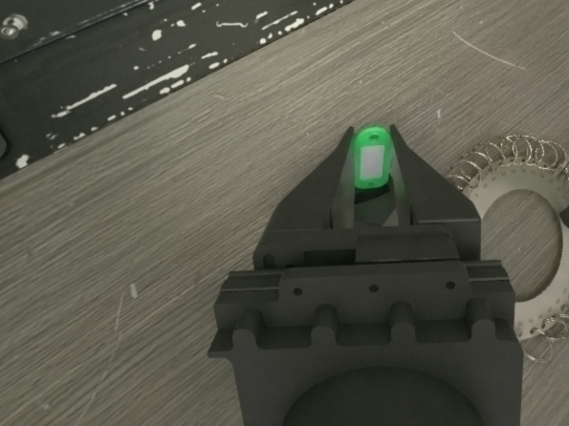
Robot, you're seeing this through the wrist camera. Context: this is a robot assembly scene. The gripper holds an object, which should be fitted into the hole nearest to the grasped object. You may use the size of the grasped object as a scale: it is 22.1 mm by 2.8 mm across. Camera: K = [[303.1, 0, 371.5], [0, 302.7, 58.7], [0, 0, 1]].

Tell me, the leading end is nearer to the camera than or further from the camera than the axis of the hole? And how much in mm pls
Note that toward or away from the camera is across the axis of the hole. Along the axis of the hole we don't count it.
further, 2.9 mm
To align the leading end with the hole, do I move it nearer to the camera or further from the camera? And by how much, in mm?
nearer, 2.9 mm
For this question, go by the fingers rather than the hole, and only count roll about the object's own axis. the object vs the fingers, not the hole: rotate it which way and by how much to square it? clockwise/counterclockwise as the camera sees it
clockwise, 7°
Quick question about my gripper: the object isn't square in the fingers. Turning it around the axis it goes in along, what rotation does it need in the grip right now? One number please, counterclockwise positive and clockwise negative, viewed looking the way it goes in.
-7°
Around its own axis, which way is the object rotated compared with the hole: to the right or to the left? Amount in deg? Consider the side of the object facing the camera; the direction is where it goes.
left, 12 degrees
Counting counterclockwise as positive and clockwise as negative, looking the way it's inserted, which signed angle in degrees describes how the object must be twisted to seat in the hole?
12°
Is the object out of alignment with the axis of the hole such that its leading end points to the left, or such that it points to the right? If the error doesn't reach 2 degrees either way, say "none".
left
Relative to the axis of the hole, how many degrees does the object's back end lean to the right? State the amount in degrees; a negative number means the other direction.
+5
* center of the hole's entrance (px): x=369, y=194
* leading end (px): x=370, y=186
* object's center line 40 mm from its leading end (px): x=373, y=141
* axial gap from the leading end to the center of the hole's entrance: 3.5 mm
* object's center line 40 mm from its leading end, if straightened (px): x=366, y=141
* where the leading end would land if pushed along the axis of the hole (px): x=370, y=190
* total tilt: 5 degrees
